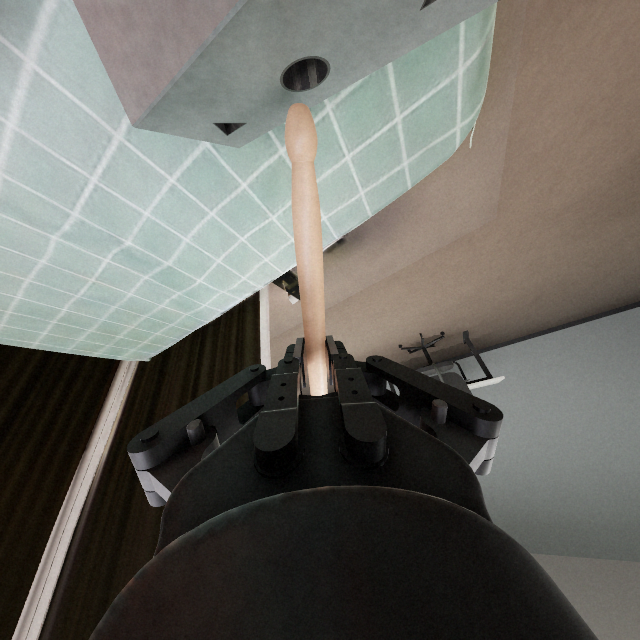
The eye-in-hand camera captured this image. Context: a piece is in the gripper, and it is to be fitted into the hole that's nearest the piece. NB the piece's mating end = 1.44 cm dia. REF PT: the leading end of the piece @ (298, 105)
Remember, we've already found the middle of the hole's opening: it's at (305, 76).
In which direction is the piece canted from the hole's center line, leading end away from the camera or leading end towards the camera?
Towards
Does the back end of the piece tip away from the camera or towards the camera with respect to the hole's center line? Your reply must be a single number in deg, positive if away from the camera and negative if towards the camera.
5.6
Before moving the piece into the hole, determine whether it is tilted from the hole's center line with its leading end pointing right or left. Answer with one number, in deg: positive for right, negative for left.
8.3
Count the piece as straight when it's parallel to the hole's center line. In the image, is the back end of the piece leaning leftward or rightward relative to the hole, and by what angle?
Leftward, 8.3°
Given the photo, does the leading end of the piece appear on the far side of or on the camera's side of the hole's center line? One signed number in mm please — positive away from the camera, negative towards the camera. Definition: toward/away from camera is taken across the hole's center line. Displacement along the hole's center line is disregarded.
2.2
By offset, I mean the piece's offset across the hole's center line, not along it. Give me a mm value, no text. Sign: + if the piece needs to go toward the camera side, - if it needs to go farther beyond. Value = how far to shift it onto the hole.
2.2
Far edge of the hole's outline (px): (306, 89)
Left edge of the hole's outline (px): (282, 82)
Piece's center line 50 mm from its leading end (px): (307, 235)
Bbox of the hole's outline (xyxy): [282, 58, 327, 90]
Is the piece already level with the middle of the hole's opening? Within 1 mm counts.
No
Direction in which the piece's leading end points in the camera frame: [-0.04, -0.84, -0.55]
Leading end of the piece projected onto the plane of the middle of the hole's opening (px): (294, 82)
